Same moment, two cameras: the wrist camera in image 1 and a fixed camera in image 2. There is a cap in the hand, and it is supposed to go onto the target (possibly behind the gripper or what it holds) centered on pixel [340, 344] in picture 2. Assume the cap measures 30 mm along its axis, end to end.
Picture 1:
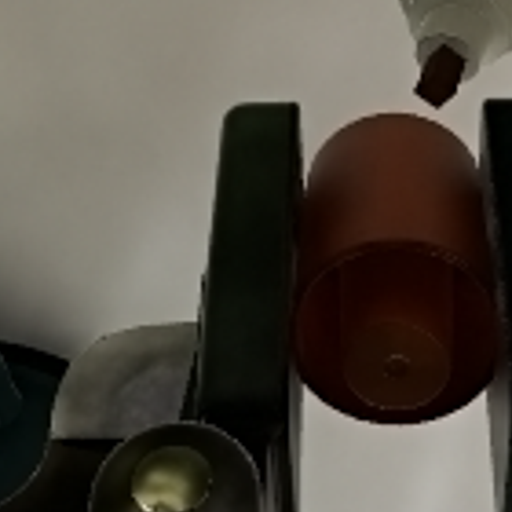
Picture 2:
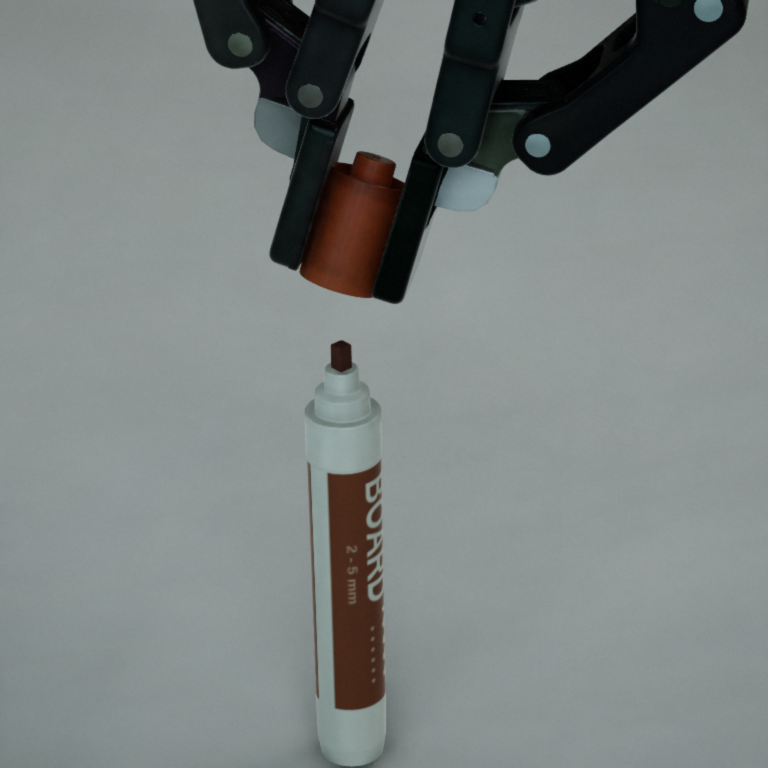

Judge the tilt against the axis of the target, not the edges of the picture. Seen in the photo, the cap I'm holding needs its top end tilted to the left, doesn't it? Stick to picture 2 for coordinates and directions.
Yes
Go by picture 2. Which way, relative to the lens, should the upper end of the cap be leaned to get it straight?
Toward the lens
